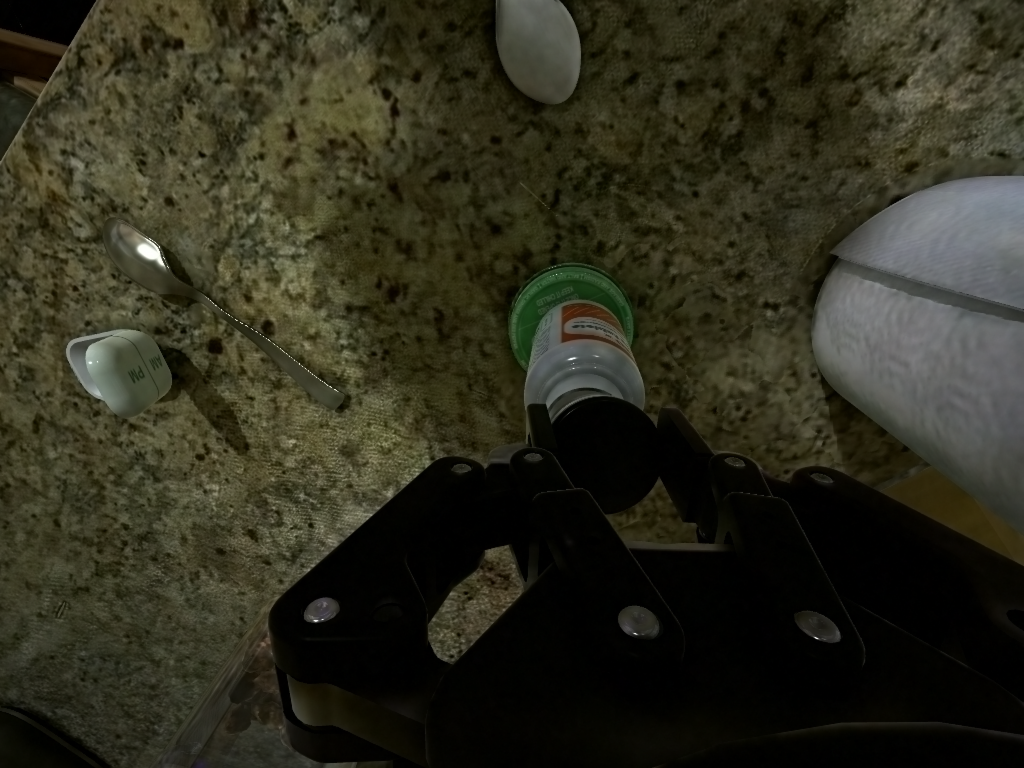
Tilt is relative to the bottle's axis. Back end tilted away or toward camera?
toward
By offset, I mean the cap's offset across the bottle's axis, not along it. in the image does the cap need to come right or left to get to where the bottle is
left
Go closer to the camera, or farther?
Closer.
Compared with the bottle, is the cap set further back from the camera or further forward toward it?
Further back
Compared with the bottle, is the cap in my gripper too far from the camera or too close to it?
It's too far from the camera.
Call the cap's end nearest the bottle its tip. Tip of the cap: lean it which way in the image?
Right
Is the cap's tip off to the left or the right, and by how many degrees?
The left, 8°
